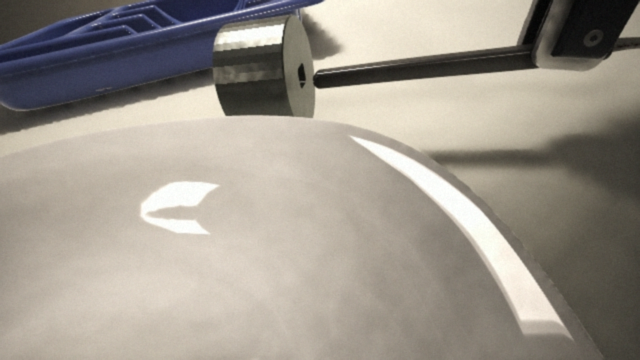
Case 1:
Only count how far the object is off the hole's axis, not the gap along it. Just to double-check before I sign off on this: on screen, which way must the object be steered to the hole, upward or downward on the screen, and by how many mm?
Upward, 2 mm
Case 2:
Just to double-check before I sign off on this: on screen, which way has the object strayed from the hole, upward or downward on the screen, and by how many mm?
Downward, 2 mm
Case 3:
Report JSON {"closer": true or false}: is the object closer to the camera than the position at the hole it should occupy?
{"closer": true}
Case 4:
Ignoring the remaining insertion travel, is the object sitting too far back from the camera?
No.
